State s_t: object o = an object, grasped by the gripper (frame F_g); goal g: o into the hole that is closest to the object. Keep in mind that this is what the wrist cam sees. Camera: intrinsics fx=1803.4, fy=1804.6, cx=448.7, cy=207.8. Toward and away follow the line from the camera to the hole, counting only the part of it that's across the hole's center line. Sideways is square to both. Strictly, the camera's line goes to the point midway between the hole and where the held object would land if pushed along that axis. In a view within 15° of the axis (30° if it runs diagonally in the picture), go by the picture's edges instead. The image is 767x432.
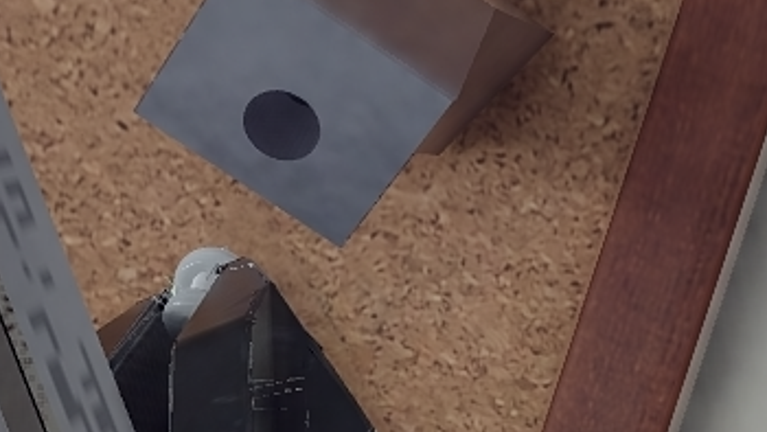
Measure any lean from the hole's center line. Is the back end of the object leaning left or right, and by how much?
Right, 3°

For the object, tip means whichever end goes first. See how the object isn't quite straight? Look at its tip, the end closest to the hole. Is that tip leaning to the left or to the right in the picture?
Left

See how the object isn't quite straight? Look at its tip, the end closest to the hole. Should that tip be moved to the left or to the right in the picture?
Right

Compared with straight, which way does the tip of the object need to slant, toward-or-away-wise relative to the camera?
Toward the camera

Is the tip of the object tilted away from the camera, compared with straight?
Yes

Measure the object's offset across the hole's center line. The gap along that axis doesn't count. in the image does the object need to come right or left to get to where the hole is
left

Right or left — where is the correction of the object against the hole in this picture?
Left

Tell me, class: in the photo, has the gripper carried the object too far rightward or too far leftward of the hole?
It has carried it too far rightward.

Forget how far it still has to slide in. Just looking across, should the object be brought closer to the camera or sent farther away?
farther away

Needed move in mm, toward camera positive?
-0.8 mm
